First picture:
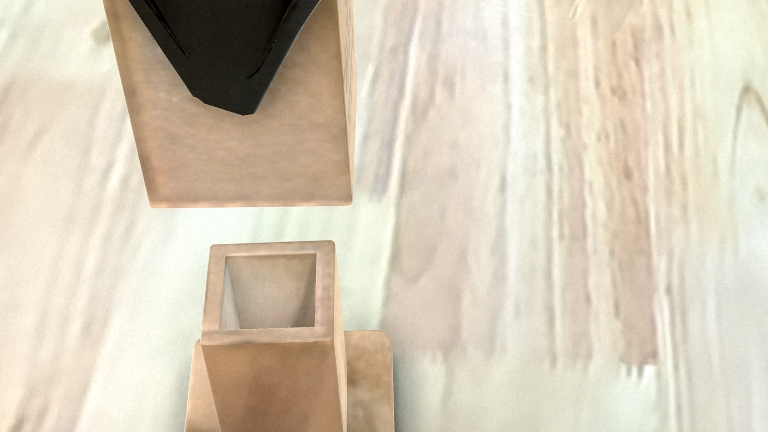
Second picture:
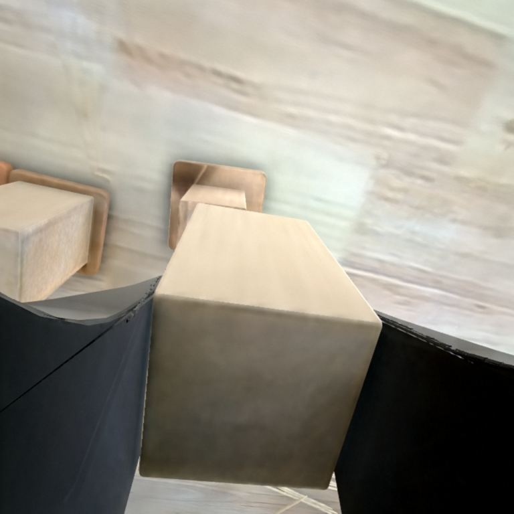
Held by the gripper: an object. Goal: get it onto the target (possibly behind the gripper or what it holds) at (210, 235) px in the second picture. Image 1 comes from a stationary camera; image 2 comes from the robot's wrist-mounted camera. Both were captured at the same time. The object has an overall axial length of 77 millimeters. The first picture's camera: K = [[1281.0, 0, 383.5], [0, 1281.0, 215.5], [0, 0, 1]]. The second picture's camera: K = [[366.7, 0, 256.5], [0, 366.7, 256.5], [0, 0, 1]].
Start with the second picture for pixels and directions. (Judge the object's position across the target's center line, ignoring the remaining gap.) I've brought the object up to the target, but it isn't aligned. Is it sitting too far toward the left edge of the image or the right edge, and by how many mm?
The right edge, 15.9 mm
